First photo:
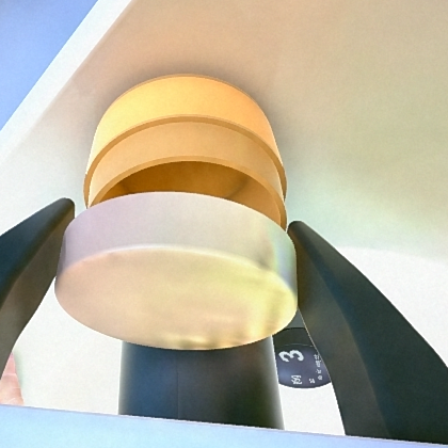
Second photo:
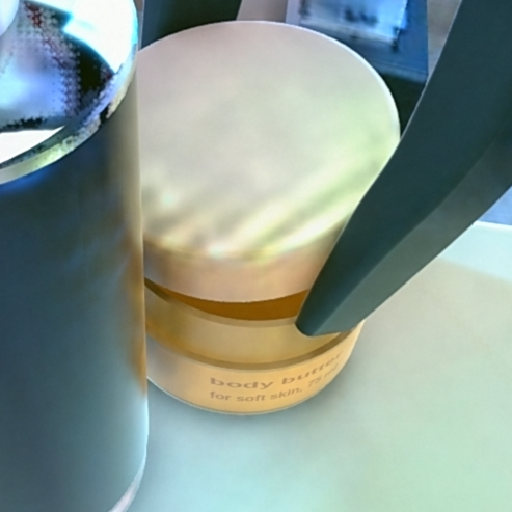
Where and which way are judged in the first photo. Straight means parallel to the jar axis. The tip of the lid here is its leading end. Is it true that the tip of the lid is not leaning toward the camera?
No
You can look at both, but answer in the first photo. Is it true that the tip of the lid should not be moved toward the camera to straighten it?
Yes
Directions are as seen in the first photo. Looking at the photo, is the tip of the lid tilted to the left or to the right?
To the right.
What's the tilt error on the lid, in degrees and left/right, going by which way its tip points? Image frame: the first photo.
5° right
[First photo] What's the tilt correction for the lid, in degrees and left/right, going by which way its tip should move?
5° left
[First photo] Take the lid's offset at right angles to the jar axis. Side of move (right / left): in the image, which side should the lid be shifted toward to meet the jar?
Right
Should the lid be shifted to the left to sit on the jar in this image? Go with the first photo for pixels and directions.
No
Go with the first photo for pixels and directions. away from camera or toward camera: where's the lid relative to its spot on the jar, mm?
toward camera, 1 mm
